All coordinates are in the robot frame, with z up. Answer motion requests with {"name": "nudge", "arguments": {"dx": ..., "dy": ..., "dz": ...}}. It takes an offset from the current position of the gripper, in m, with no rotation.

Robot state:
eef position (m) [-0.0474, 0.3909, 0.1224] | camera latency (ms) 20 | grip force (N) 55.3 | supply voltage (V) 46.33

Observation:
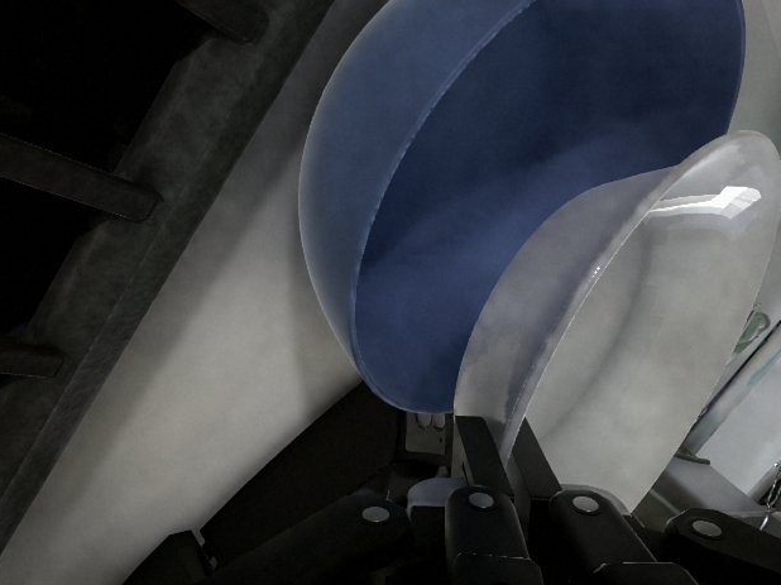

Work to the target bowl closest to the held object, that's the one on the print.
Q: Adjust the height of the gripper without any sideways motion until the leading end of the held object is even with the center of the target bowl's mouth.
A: {"name": "nudge", "arguments": {"dx": 0.0000, "dy": 0.0000, "dz": -0.0283}}

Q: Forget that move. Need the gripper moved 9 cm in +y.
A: {"name": "nudge", "arguments": {"dx": 0.0000, "dy": 0.0900, "dz": 0.0000}}
